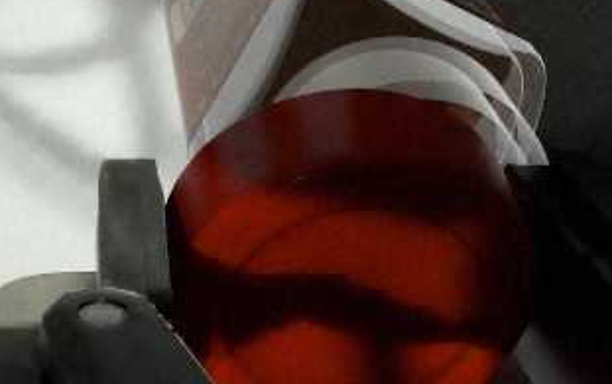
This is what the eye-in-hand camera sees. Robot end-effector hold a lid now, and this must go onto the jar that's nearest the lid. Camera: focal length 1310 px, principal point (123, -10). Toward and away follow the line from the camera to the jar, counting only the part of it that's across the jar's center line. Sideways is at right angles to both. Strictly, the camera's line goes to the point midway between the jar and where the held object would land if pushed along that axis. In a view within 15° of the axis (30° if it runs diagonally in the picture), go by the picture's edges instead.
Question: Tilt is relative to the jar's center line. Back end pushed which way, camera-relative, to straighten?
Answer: Toward the camera.
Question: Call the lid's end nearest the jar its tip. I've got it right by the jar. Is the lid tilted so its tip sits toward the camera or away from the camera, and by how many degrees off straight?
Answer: Tip toward the camera, 9°
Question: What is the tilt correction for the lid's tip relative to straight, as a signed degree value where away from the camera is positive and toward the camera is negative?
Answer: +9°
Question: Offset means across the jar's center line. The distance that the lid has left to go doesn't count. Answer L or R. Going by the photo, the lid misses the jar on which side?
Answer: L
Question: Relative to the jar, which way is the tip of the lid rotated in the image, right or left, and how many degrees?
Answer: Right, 4 degrees
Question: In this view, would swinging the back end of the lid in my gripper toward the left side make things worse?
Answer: Yes
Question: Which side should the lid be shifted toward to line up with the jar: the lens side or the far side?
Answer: the far side
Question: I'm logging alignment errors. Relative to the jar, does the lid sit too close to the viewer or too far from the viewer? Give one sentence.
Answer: It sits too close to the viewer.
